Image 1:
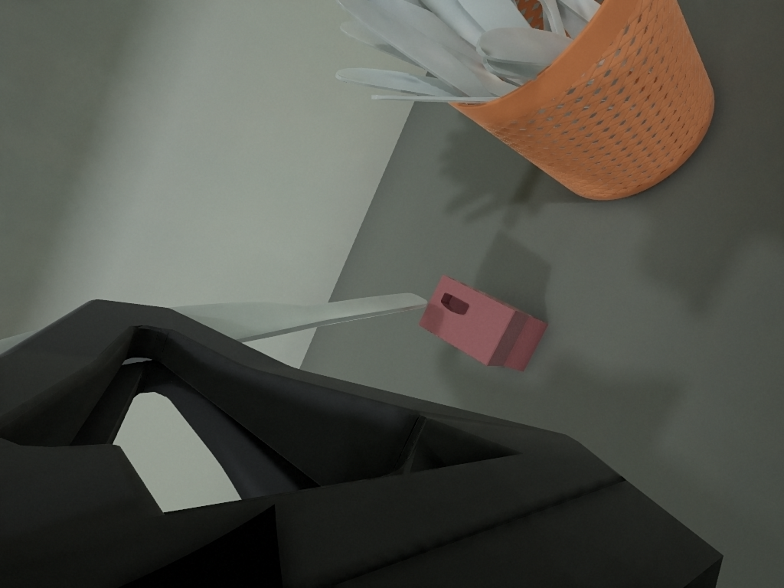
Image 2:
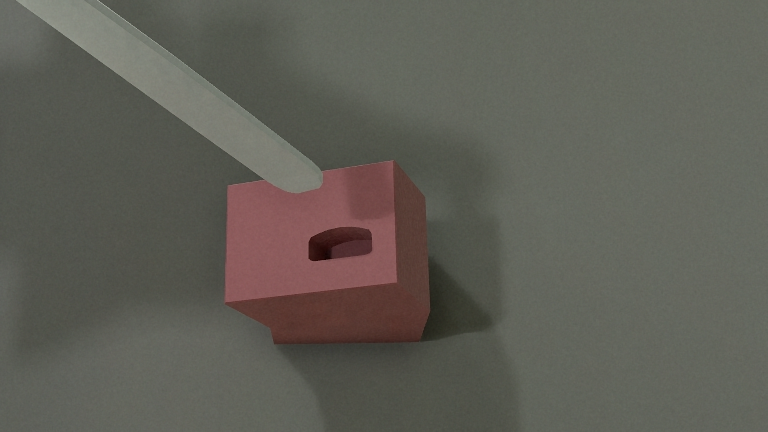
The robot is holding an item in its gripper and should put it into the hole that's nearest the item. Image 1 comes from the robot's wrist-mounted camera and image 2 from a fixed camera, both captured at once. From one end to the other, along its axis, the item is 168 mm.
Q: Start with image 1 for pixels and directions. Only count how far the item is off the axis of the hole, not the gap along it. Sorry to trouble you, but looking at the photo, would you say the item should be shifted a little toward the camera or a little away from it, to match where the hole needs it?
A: toward

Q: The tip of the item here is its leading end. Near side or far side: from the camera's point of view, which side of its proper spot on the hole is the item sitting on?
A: Far side

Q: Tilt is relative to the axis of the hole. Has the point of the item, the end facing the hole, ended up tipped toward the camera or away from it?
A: Away from it

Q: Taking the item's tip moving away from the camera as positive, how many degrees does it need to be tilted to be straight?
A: -10°

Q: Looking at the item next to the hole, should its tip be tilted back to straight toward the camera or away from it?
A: Its tip should be tilted back toward the camera.

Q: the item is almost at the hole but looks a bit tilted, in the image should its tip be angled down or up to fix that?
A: its tip should be angled down.

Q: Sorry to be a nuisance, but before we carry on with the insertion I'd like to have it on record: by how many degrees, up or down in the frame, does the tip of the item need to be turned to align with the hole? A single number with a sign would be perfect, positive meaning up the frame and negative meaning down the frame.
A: -8°

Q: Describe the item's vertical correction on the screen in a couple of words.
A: Move it up
